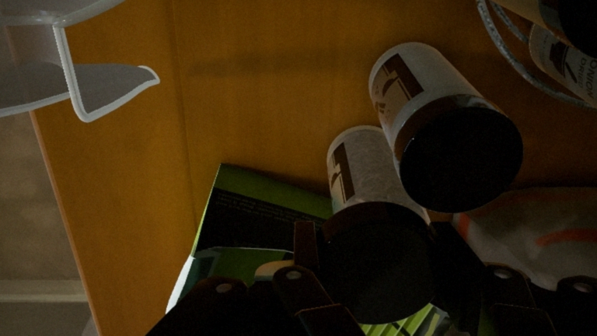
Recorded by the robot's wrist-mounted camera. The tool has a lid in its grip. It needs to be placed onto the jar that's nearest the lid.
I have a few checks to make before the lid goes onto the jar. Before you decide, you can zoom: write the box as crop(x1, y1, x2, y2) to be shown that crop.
crop(200, 20, 510, 330)
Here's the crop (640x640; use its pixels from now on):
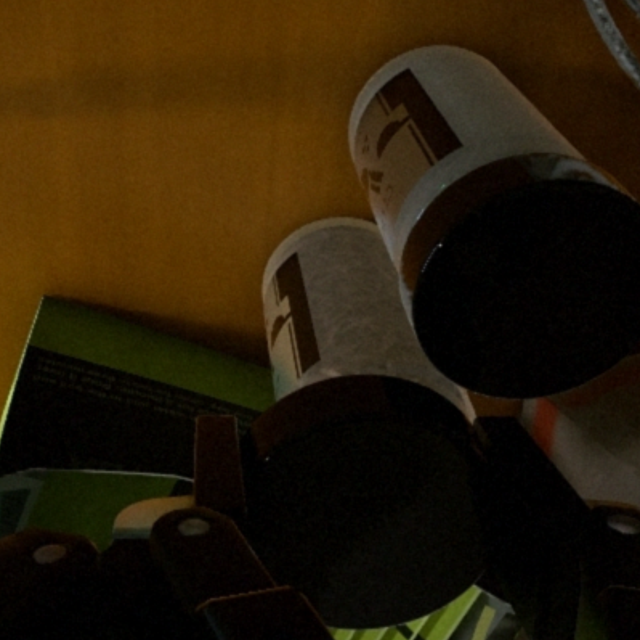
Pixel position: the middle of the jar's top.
(381, 446)
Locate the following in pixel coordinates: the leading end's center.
(356, 483)
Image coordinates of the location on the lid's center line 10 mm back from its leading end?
(364, 520)
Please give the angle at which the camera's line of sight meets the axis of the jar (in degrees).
41 degrees
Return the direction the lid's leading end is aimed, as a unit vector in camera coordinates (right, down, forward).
[0.01, -0.45, 0.89]
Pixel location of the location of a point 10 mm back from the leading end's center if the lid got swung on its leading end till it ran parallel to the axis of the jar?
(365, 524)
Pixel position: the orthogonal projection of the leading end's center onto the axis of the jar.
(413, 559)
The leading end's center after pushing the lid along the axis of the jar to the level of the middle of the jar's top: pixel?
(331, 376)
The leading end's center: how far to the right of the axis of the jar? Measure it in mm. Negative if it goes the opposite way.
-6.5
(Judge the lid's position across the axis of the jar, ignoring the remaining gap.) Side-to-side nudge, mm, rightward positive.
6.5 mm
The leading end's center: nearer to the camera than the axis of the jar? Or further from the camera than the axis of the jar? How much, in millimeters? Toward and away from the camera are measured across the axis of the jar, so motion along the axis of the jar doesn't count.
nearer, 21.4 mm
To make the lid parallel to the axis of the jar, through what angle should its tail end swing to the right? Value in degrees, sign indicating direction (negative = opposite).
0
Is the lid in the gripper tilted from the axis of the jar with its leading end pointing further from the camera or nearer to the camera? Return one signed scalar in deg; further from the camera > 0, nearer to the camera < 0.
4
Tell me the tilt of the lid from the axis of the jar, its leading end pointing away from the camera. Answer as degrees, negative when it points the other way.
4
